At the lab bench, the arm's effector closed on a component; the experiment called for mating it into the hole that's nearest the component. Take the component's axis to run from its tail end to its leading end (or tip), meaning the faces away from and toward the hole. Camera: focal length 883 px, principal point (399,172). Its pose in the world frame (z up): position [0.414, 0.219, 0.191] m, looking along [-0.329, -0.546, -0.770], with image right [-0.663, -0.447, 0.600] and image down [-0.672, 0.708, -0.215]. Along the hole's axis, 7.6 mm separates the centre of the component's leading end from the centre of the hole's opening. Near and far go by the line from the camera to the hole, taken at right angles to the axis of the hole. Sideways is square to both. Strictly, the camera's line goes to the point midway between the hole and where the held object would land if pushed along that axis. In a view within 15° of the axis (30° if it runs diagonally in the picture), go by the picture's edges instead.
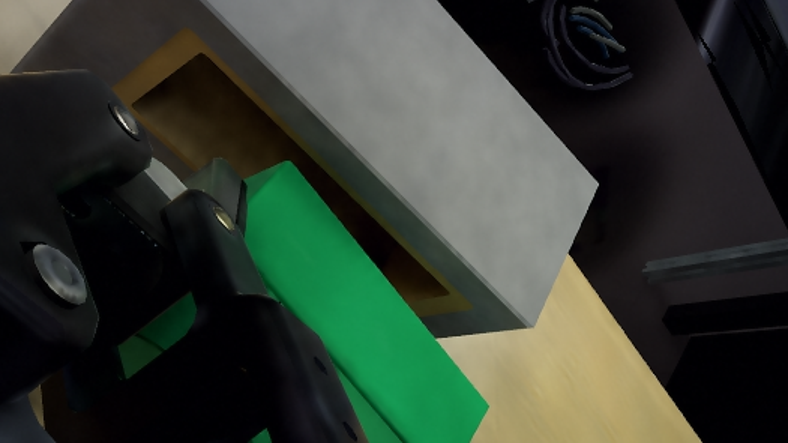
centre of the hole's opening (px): (288,198)
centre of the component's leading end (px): (345,300)
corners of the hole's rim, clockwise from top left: (129,105), (201,51), (451,294), (355,311)
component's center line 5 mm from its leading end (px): (331,318)
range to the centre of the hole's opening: 17.2 cm
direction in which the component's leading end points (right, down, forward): [0.49, -0.60, 0.63]
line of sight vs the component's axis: 59°
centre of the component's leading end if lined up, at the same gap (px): (267,228)
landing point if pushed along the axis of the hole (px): (363,271)
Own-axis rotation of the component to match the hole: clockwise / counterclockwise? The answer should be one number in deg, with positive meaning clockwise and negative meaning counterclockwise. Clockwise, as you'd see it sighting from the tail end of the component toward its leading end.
-1
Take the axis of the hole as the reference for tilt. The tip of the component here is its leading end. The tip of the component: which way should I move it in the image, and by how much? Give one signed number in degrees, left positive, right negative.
5°
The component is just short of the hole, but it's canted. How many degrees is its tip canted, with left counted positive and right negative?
-5°
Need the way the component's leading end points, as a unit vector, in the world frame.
[-0.13, -0.99, -0.06]
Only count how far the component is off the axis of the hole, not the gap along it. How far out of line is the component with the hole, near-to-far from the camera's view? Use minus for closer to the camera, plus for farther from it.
+8.4 mm
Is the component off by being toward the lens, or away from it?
Away from the lens, 8.4 mm.
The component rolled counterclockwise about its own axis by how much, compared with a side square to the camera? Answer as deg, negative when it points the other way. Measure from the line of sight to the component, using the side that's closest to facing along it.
-23
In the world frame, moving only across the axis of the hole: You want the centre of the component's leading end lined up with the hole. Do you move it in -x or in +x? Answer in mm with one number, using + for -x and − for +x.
-21.8
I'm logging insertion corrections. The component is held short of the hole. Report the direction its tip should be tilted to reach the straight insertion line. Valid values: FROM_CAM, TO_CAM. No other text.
TO_CAM
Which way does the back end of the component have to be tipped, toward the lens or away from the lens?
Away from the lens
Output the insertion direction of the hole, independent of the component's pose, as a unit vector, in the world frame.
[0.00, -1.00, 0.00]
